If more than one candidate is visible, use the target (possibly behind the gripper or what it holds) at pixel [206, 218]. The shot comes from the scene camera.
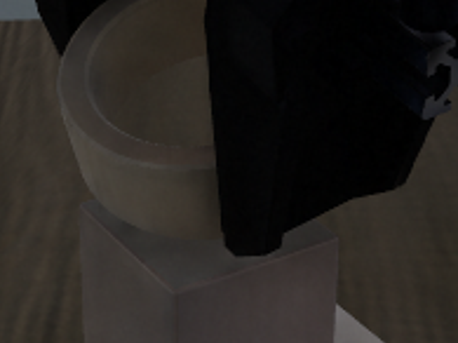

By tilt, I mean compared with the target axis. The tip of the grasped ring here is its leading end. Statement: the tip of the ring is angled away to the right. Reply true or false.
true
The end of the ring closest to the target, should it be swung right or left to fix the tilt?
It should be swung left.
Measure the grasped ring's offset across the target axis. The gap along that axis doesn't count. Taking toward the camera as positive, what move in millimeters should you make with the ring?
-1.2 mm
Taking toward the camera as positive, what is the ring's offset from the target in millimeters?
1.2 mm
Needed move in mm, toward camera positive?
-1.2 mm
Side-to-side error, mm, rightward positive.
1.7 mm
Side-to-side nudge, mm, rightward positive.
-1.7 mm
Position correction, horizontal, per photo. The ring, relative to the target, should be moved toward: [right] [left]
Left
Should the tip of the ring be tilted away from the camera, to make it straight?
No
